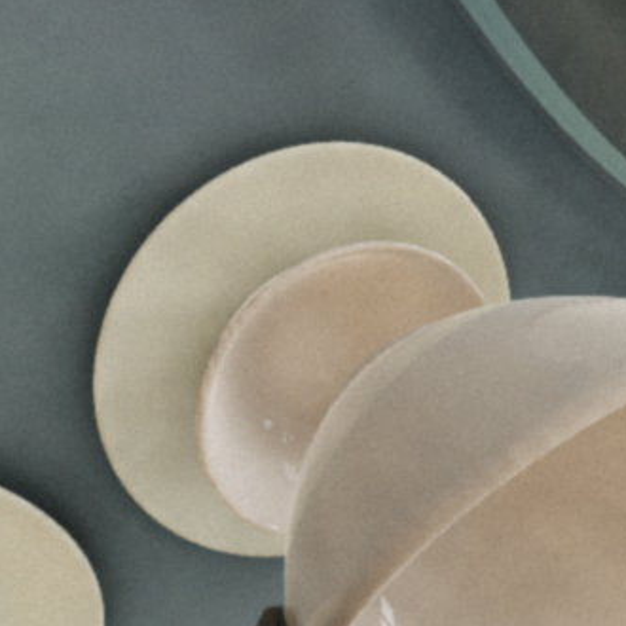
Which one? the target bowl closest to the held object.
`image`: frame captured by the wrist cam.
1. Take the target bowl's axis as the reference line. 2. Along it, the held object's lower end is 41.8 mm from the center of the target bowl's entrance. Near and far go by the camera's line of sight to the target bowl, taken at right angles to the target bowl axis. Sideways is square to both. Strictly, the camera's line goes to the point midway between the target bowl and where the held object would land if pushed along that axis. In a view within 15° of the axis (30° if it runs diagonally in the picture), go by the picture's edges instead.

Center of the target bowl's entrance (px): [359, 408]
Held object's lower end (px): [413, 407]
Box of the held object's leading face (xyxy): [321, 319, 500, 480]
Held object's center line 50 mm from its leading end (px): [563, 578]
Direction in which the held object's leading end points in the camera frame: [-0.35, -0.57, 0.74]
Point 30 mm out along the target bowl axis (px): [406, 455]
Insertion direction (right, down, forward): [-0.32, -0.40, 0.86]
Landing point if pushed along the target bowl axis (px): [342, 347]
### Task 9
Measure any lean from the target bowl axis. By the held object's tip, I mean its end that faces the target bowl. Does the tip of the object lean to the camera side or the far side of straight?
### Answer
It leans to the camera side, by 10°.
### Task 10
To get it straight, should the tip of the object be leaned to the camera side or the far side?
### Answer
Lean it 10° to the far side.
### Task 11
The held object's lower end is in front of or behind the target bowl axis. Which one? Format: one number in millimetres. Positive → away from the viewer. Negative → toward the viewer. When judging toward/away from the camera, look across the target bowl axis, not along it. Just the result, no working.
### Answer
-22
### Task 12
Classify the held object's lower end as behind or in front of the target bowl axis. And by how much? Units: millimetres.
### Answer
In front, 22 mm
